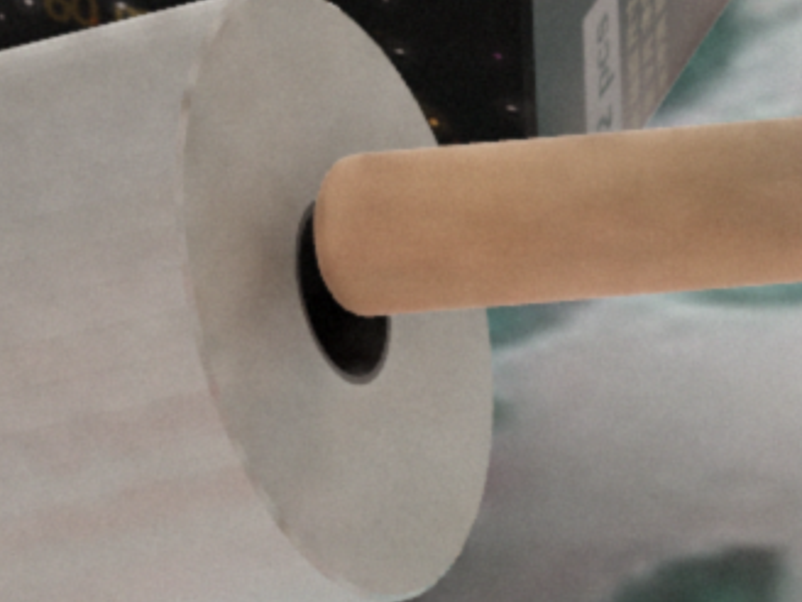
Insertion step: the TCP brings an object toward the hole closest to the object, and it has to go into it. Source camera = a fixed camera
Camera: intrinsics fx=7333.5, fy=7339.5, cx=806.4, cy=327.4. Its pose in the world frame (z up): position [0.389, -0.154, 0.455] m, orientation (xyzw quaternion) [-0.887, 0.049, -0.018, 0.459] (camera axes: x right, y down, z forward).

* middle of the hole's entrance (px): (343, 290)
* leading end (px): (318, 238)
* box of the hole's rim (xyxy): [299, 205, 386, 376]
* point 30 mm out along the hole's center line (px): (619, 227)
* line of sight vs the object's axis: 75 degrees
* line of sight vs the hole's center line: 63 degrees
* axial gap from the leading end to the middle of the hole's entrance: 3.4 mm
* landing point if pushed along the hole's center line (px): (287, 246)
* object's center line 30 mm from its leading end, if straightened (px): (598, 173)
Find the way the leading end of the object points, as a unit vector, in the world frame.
[-0.96, 0.21, -0.16]
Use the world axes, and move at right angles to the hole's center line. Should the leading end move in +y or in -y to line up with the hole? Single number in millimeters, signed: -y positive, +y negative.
-4.0
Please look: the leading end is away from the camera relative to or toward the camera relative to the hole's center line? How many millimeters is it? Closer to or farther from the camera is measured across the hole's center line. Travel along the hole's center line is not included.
toward, 9.2 mm
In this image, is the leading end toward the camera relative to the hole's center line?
yes
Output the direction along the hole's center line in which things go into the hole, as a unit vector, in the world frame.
[-0.87, 0.31, -0.38]
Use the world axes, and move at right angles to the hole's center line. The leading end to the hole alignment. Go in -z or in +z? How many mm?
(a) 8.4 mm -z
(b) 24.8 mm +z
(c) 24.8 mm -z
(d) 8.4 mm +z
a
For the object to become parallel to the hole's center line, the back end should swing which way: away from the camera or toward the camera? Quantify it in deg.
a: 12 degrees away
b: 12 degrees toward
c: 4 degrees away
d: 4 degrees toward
b
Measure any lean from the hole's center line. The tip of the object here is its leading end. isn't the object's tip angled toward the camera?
yes
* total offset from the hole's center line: 10.6 mm
